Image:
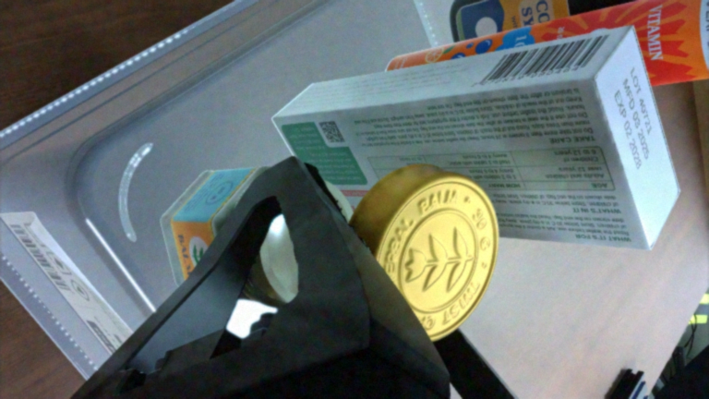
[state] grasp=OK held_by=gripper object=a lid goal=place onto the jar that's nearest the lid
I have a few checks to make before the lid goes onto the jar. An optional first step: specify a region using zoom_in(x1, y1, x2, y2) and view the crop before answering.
zoom_in(90, 39, 450, 399)
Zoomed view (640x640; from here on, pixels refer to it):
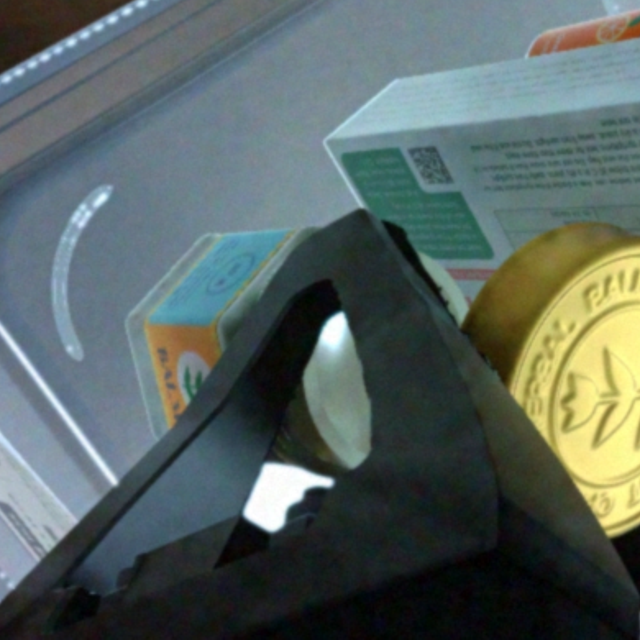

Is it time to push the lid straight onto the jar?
No. Swing the lid's back end 12.7 degrees toward the top of the picture and 6.7 degrees further from the camera, pivoting on its leading end. Move the lid 0.8 mm further from the camera. Then slide it straight on.
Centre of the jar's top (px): (396, 360)
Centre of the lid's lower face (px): (569, 373)
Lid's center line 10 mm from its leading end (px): (622, 394)
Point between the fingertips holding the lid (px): (461, 327)
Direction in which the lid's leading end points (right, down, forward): [-0.58, -0.20, 0.79]
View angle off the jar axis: 40.8 degrees
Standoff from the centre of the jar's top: 35.6 mm
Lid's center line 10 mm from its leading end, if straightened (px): (630, 377)
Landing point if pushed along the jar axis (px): (392, 360)
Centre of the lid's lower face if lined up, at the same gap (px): (573, 372)
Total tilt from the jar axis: 14.3 degrees
